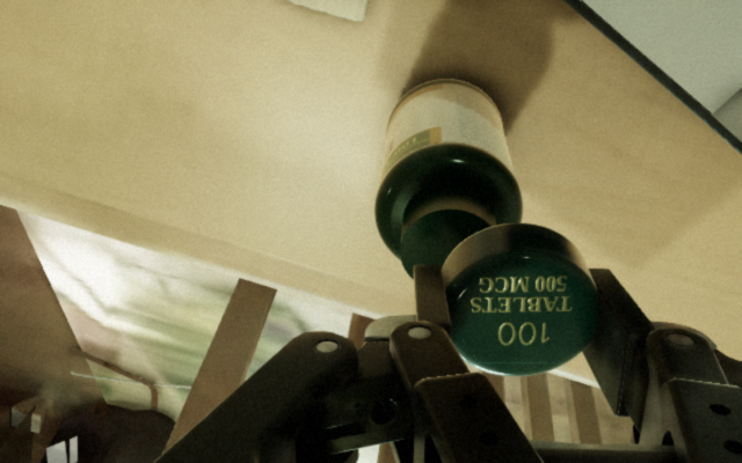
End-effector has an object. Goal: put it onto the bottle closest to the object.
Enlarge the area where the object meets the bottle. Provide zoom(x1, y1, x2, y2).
zoom(360, 60, 710, 410)
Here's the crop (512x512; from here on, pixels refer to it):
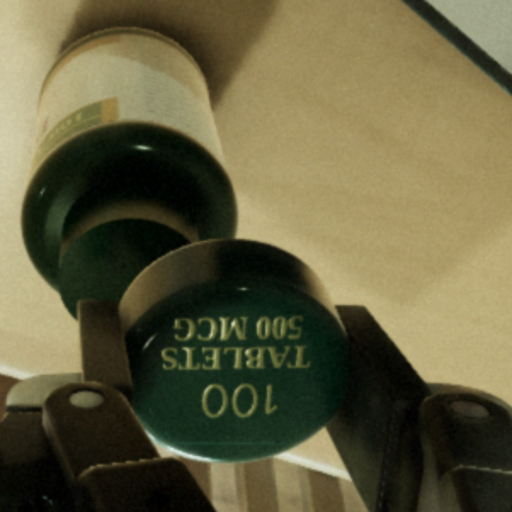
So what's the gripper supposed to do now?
Move the object 16 mm left and 3 mm farther from the camera. Then guide it straight on.
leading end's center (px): x=222, y=328
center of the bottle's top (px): x=131, y=282
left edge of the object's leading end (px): x=115, y=339
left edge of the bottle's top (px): x=58, y=290
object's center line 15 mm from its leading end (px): x=232, y=381
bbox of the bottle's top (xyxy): [58, 217, 205, 341]
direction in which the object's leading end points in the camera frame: [0.08, -0.52, 0.85]
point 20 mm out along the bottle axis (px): x=133, y=338
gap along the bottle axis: 24 mm
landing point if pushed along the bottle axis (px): x=209, y=260
